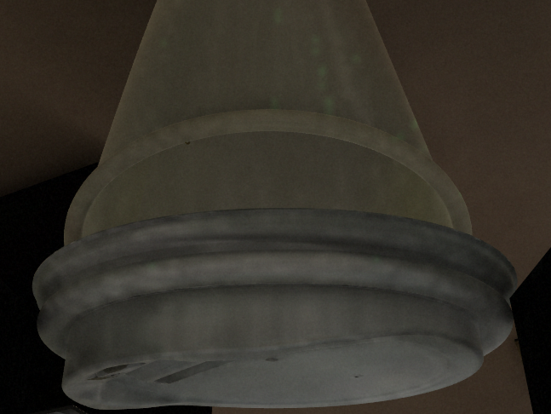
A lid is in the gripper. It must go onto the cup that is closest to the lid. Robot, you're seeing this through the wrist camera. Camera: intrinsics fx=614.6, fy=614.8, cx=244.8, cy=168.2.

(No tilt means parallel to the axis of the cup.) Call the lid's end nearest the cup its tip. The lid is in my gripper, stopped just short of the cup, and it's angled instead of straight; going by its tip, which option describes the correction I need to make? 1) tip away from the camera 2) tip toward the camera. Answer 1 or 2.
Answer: 1

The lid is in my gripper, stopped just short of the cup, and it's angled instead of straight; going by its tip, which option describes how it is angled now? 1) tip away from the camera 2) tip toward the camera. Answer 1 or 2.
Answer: 2

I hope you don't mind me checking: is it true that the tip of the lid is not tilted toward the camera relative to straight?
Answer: No

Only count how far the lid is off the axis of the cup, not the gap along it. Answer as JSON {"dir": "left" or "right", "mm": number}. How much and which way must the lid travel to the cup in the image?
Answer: {"dir": "left", "mm": 0.7}

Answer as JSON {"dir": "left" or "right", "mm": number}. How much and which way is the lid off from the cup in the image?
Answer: {"dir": "right", "mm": 0.7}

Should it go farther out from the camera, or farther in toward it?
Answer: Farther out from the camera, 5.6 mm.

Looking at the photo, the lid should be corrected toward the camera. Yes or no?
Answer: No
